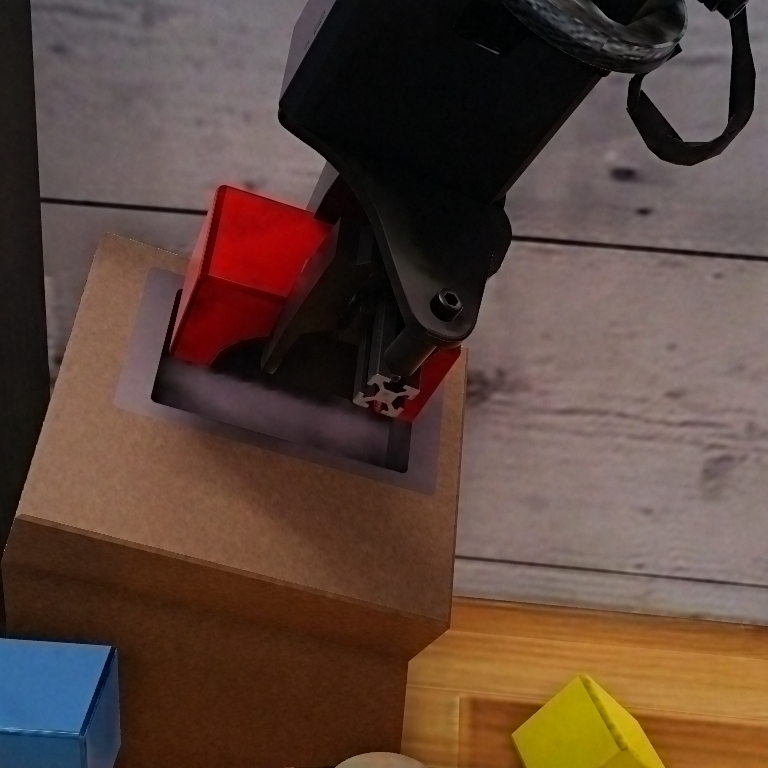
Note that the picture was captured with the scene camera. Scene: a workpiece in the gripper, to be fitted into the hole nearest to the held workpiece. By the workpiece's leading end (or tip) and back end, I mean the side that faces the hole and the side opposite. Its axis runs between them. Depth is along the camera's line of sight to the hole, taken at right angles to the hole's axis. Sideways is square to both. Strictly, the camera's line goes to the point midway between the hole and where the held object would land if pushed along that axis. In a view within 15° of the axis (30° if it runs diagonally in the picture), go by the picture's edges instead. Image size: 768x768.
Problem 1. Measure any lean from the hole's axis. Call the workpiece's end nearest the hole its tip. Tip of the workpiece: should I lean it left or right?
Left.
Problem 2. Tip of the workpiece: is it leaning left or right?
Right.
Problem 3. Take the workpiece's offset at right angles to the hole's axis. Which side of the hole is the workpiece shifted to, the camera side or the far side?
The far side, 1 mm.
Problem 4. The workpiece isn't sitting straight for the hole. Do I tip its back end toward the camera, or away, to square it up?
Toward
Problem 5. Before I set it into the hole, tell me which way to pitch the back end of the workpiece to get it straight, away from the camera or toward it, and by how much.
Toward the camera by 3.0°
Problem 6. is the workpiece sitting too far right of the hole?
no
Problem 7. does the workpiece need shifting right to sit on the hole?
yes
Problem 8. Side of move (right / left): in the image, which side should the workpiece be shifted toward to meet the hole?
Right
